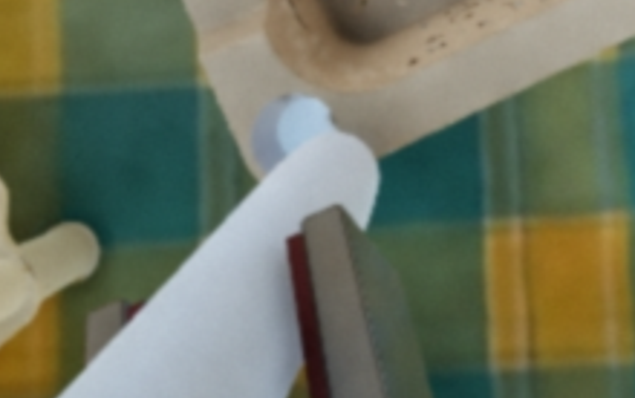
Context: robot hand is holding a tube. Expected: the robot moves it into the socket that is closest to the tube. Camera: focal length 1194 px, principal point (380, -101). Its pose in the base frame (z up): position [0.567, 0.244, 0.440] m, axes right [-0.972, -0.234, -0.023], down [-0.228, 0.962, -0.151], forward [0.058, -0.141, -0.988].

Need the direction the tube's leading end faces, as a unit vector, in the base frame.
[-0.06, -0.18, -0.98]
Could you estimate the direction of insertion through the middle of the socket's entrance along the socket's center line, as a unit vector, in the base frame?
[0.00, 0.00, -1.00]
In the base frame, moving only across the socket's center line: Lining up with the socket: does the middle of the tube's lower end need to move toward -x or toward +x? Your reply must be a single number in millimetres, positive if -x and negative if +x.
-9.6
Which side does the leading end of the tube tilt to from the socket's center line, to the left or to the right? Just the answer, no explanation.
right
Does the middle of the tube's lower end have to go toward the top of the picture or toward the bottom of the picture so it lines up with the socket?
up
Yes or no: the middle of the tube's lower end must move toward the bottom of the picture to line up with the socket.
no
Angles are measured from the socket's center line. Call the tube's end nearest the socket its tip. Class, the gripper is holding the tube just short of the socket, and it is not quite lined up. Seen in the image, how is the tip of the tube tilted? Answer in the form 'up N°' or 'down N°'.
up 9°
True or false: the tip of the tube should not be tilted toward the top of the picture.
True
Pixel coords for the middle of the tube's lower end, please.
(335, 175)
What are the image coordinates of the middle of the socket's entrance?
(295, 138)
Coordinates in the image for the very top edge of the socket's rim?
(295, 93)
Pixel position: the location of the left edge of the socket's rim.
(250, 138)
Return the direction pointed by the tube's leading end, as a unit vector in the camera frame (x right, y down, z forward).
[0.12, -0.01, 0.99]
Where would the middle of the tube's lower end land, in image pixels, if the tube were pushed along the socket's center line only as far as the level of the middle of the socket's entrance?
(341, 168)
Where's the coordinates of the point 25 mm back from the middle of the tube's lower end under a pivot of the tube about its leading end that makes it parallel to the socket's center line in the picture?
(325, 188)
